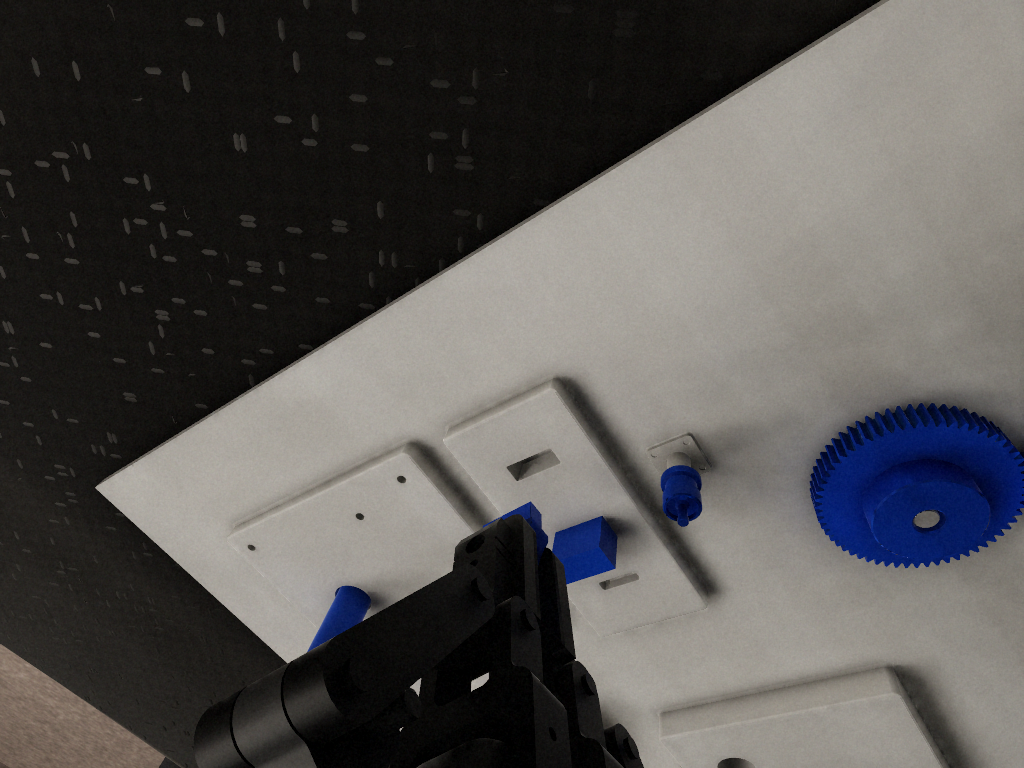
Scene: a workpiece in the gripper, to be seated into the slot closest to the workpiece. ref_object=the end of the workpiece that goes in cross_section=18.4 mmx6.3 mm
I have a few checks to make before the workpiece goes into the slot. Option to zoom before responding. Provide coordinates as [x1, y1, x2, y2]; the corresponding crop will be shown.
[420, 380, 610, 570]
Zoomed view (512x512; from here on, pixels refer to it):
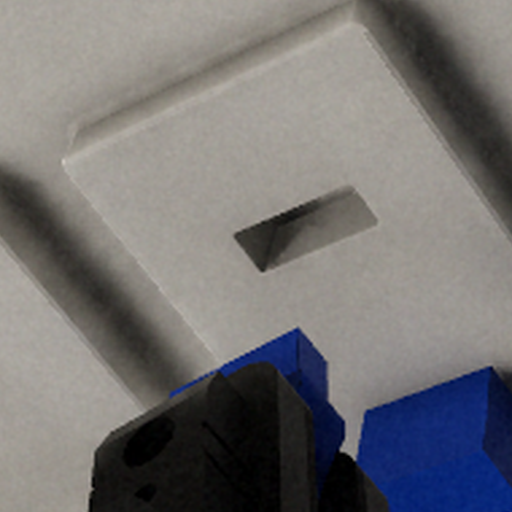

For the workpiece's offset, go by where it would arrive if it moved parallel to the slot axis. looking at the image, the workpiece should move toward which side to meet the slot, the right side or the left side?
the right side

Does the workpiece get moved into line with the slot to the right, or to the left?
right

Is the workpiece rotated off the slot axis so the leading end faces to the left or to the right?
Left

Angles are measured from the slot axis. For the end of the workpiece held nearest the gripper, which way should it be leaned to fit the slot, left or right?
left

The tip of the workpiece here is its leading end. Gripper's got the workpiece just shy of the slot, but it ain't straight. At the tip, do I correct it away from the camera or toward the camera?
Toward

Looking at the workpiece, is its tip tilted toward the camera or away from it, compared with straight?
away

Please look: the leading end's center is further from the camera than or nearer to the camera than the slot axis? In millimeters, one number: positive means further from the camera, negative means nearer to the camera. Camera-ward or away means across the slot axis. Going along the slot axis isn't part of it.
-4
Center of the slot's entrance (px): (305, 230)
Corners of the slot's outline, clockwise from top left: (231, 235), (350, 184), (381, 225), (262, 274)
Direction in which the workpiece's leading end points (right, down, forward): [0.03, -0.46, 0.89]
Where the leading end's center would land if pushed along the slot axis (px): (294, 200)
